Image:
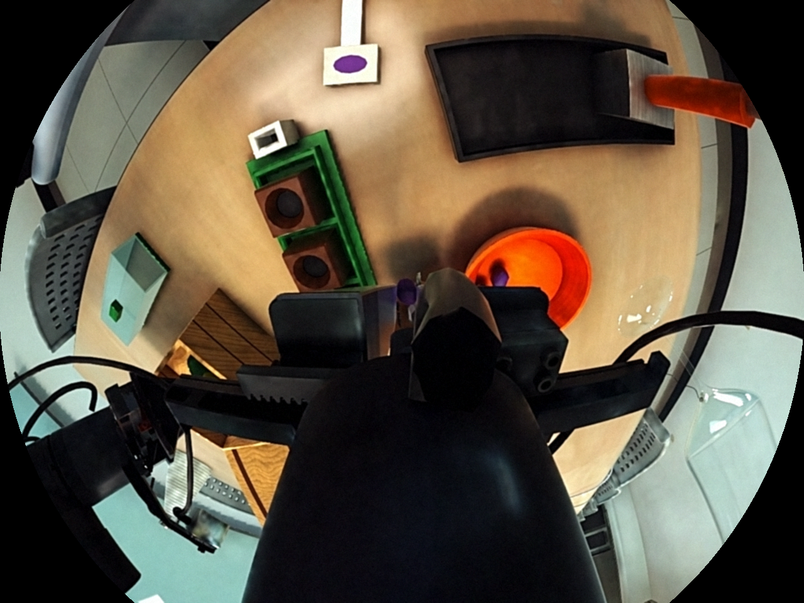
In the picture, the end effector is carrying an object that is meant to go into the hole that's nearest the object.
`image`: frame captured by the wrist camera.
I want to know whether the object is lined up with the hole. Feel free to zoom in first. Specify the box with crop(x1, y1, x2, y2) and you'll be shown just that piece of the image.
crop(370, 240, 470, 340)
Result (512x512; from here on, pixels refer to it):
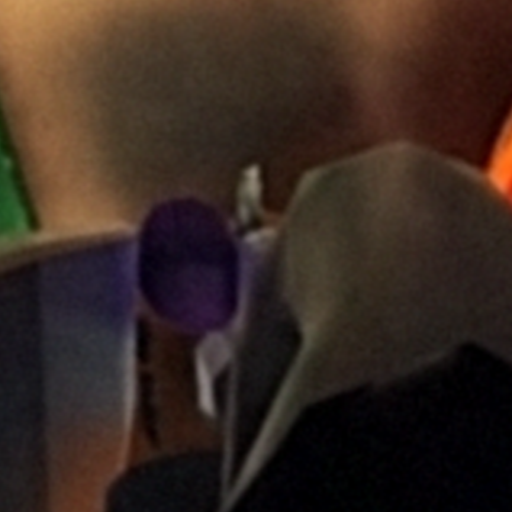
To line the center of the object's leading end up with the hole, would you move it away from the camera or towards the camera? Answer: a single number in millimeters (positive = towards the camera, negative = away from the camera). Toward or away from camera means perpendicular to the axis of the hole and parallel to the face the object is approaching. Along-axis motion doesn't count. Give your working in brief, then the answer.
Leading end at [209, 315], hole at [265, 366]
Gap along the axis ≈ 9.4 mm
Pushed straight in, it lands at [226, 354]
Its miss has a component of 25.2 px away from the camera
Scale that way ≈ 7.61 px/mm
Offset = 25.2 / 7.61 = 3.3 mm
Answer: 3.3
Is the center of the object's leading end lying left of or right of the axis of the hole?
left
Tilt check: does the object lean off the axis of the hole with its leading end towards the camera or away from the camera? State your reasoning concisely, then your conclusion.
If it were straight, the object would be seen about 31° from end-on
It's seen about 47° from end-on
Its back end leans 47 - 31 = 16° away from the camera, so its leading end points towards the camera
Answer: towards
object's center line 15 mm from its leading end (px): [171, 216]
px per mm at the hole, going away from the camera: 7.7
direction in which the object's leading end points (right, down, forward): [0.28, 0.69, 0.67]
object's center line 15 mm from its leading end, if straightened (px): [178, 245]
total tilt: 16 deg
